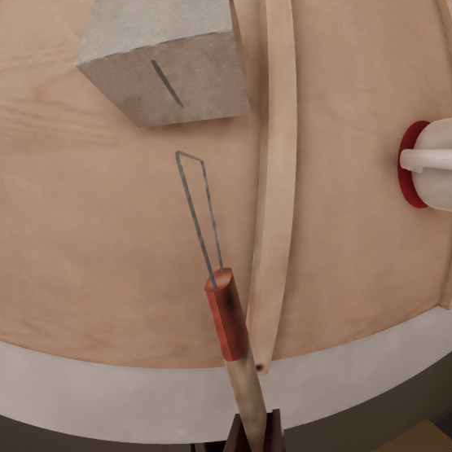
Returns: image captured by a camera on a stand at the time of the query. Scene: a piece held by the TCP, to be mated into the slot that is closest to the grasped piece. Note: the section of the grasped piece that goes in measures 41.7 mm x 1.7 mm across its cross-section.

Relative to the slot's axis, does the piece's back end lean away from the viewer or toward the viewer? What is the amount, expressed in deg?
away, 11°

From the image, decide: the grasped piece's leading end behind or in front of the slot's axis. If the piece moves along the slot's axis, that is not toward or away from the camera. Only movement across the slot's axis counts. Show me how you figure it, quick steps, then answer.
Leading end at (190, 154), slot at (169, 87)
Gap along the axis ≈ 37.9 mm
Pushed straight in, it lands at (191, 72)
Its miss has a component of 15.2 px toward the viewer
Scale that way ≈ 1.27 px/mm
Offset = 15.2 / 1.27 = 12.0 mm
So: in front

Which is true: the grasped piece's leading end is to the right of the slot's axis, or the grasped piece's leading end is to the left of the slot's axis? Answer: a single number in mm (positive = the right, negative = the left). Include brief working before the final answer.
Leading end at (190, 154), slot at (169, 87)
Gap along the axis ≈ 37.9 mm
Pushed straight in, it lands at (191, 72)
Its miss has a component of 21.9 px to the right
Scale that way ≈ 2.2 px/mm
Offset = 21.9 / 2.2 = 10.0 mm
So: 10.0

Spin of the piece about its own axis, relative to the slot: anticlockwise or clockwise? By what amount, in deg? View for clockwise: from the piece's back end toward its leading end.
clockwise, 1°

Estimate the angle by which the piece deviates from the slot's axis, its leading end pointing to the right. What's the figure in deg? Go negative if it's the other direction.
-14

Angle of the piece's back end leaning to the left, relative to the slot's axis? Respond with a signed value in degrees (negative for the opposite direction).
-14

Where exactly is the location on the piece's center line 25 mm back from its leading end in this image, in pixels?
(206, 220)

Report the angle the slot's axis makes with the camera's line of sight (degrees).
56°

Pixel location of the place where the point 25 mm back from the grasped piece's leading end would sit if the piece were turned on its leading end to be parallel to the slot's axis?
(190, 221)
